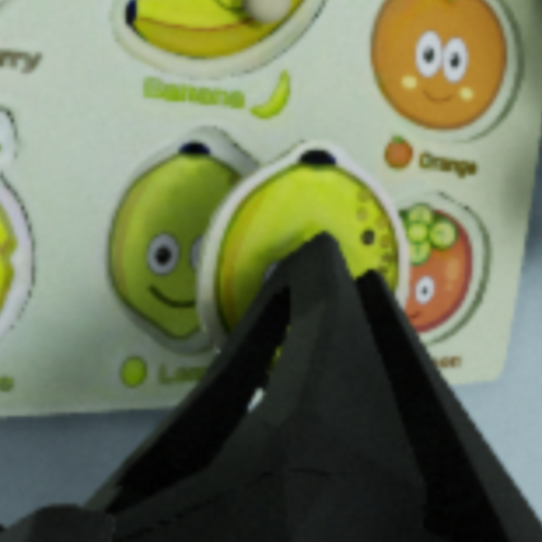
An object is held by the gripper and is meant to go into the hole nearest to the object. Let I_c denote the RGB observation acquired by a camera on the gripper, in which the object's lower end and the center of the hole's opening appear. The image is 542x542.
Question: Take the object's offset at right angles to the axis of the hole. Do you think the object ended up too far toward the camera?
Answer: No
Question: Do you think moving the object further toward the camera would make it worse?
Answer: No
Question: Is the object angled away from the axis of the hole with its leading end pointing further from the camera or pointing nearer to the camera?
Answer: Further
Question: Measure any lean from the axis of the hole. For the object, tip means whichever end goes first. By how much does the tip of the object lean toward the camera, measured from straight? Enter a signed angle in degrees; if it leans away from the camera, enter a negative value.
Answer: -7°
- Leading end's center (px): (303, 276)
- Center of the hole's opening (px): (198, 244)
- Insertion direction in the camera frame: [-0.54, -0.24, 0.81]
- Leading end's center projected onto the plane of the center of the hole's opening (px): (232, 246)
